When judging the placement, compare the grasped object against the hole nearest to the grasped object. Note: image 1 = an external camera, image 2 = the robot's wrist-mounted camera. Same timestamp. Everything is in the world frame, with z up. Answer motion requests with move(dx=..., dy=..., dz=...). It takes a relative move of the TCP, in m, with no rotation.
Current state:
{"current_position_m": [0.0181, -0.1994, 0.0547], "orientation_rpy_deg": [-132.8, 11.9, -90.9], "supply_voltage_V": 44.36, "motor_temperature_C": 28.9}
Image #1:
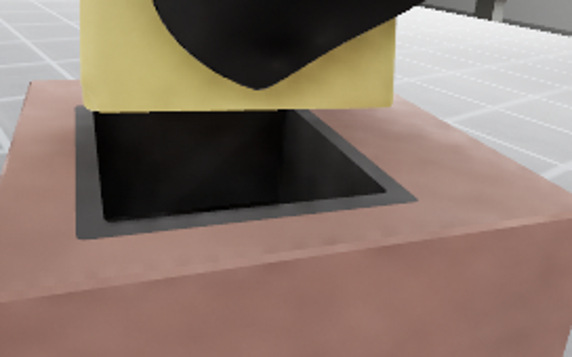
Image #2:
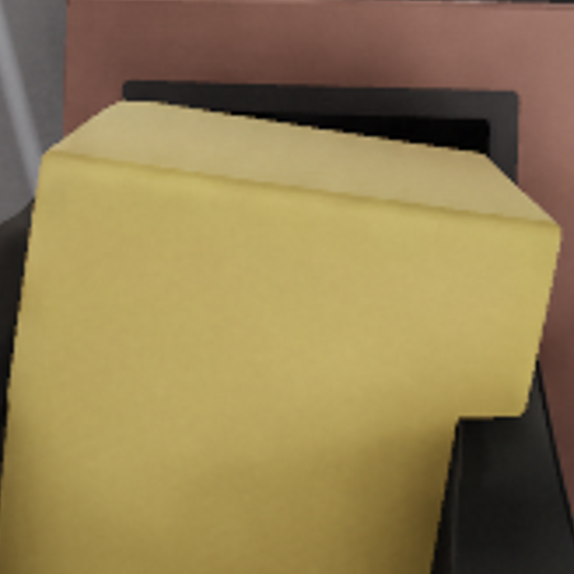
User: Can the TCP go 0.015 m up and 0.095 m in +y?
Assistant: move(dx=0.0000, dy=0.0950, dz=0.0150)
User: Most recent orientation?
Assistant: [-132.8, 11.9, -90.9]
